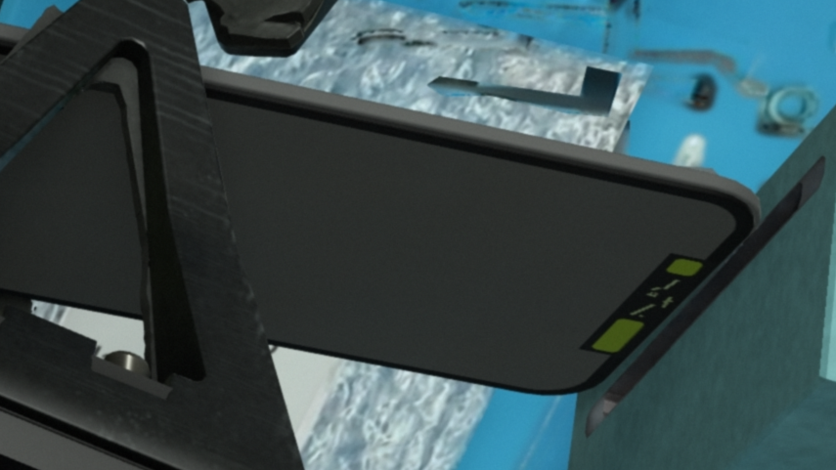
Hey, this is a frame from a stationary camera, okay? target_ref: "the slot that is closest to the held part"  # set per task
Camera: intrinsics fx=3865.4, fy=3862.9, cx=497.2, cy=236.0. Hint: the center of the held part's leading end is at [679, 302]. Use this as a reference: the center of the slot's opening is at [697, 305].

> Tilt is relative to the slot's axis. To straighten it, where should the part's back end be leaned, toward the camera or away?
It should be leaned away from the camera.
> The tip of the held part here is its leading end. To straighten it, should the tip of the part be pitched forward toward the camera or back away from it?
The tip should be pitched forward toward the camera.
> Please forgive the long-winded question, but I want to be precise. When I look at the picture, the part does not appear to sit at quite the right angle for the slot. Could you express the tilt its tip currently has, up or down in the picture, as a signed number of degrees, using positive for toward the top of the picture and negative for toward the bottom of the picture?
+5°
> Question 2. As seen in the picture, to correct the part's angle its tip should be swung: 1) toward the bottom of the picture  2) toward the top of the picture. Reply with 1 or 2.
1
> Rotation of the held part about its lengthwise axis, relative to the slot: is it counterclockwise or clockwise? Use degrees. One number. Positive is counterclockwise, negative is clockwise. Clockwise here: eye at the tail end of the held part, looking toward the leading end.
-1
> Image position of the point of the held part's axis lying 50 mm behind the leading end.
[343, 235]
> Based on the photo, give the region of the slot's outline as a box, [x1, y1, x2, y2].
[601, 178, 803, 420]
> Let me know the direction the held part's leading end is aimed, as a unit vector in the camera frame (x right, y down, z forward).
[0.94, 0.19, 0.30]
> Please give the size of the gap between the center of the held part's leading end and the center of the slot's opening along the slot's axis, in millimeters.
2.6 mm
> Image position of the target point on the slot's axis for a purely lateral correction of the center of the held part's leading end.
[680, 300]
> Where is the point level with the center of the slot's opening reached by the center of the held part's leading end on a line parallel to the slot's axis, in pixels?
[696, 307]
